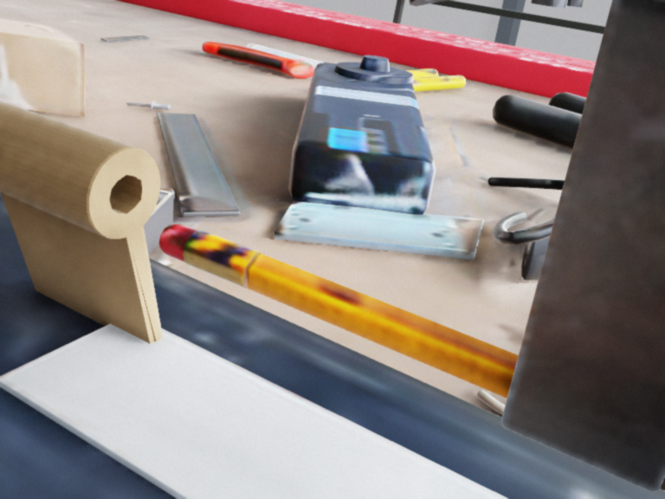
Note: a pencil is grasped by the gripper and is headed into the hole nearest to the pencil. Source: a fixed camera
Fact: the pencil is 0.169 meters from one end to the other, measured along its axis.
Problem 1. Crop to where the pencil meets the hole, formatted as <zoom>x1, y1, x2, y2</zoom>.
<zoom>60, 120, 290, 350</zoom>
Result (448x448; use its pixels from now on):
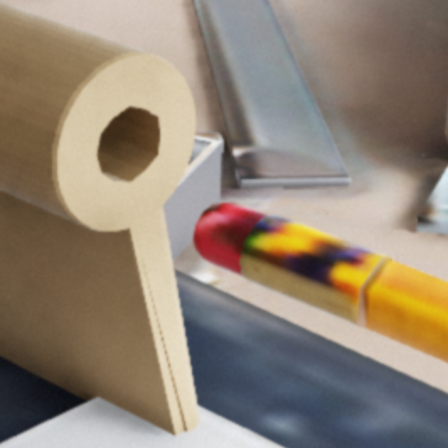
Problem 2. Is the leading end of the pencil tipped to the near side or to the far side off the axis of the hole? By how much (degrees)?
near side, 1 degree
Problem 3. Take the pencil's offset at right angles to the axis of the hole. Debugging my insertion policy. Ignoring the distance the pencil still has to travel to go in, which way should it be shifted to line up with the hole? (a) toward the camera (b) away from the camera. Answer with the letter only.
a
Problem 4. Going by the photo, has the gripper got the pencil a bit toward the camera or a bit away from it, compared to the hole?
A bit away from the camera, 4 mm.
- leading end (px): (211, 227)
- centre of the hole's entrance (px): (130, 144)
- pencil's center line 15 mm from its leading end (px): (318, 271)
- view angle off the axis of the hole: 47 degrees
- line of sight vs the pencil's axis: 53 degrees
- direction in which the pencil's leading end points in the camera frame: [-0.86, -0.31, 0.41]
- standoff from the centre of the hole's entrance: 12 mm
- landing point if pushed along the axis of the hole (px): (132, 195)
